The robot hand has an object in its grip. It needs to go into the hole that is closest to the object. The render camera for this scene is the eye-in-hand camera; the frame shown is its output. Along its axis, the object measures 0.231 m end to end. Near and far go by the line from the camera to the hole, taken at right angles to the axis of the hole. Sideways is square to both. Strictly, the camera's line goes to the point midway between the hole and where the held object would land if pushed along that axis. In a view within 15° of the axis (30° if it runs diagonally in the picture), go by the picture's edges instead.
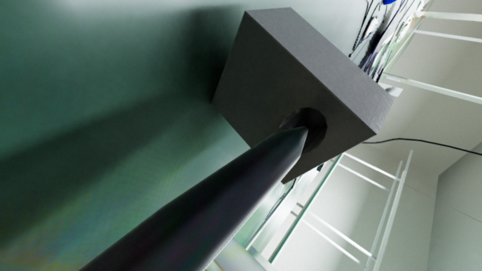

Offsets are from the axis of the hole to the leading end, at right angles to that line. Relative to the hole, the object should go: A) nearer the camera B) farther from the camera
B
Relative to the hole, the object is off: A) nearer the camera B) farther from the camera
A
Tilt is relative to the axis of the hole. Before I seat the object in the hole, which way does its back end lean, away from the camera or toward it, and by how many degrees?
Away from the camera, by 11 degrees.
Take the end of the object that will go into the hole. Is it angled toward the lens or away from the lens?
Toward the lens
